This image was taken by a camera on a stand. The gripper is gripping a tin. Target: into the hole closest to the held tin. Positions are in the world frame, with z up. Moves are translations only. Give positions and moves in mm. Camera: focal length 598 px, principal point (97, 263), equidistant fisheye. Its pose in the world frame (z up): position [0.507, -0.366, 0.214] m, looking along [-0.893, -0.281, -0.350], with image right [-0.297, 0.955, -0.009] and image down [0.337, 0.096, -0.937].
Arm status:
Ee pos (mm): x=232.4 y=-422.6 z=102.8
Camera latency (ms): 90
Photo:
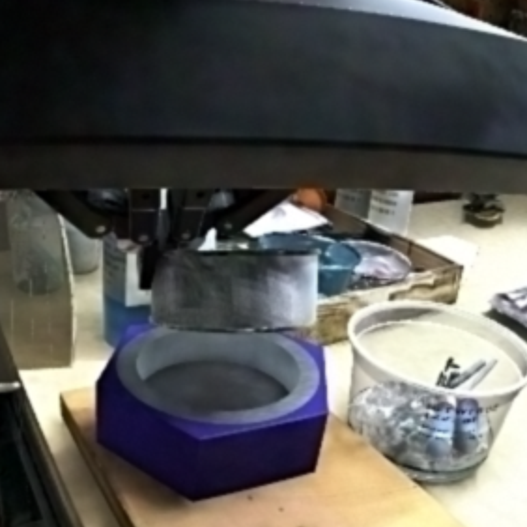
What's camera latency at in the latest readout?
90 ms
